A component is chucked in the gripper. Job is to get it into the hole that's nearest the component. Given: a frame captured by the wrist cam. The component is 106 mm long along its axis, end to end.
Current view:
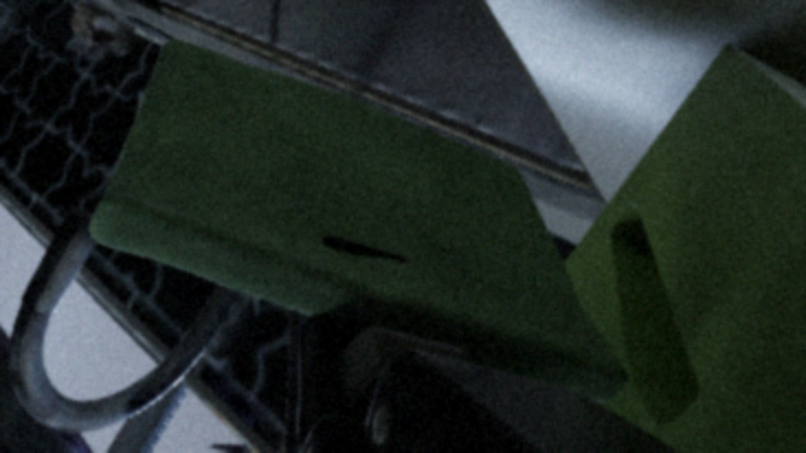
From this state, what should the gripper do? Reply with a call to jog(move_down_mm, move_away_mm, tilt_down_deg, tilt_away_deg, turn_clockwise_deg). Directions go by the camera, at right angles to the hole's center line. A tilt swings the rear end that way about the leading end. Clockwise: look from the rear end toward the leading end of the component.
jog(-3.9, -5.4, -10, 18, 0)

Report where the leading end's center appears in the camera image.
(555, 268)

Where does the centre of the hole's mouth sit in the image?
(639, 298)

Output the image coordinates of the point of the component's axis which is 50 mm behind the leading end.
(372, 206)

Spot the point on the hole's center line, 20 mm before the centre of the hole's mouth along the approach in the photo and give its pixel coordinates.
(564, 254)

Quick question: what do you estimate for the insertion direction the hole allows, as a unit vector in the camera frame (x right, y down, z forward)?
[0.86, 0.50, -0.07]

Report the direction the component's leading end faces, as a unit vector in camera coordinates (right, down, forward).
[0.89, 0.36, 0.26]

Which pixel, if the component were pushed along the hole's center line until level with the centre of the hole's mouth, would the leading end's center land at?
(623, 308)

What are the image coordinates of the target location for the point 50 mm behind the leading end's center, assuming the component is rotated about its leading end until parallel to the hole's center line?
(379, 164)
